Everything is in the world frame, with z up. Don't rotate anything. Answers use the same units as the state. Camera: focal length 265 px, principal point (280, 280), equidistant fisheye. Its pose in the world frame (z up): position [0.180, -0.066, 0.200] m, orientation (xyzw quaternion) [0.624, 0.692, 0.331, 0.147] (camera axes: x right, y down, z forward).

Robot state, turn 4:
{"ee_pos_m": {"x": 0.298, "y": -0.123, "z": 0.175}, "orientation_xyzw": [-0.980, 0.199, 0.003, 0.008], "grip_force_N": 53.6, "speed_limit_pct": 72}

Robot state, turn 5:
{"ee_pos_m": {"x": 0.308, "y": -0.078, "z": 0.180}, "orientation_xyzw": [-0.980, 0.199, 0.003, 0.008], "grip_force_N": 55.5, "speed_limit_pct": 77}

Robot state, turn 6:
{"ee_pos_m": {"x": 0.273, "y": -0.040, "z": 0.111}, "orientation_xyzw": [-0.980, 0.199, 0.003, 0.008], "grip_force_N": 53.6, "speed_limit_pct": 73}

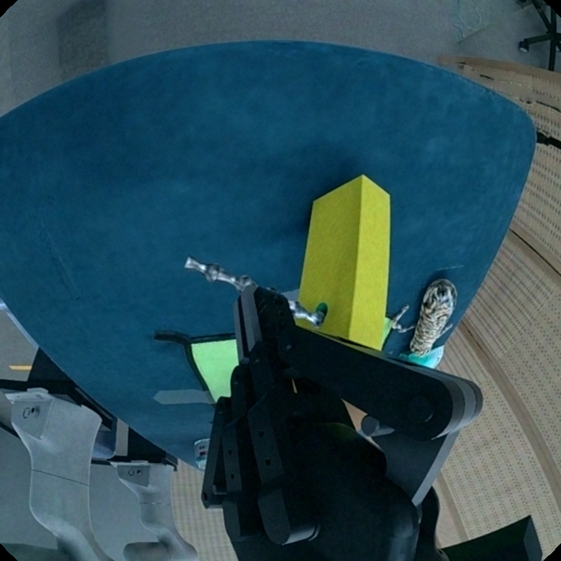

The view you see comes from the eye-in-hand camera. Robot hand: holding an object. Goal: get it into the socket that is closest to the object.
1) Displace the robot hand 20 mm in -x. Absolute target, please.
{"x": 0.253, "y": -0.040, "z": 0.111}
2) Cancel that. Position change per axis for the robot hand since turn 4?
{"x": -0.025, "y": 0.083, "z": -0.064}
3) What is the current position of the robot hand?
{"x": 0.273, "y": -0.040, "z": 0.111}
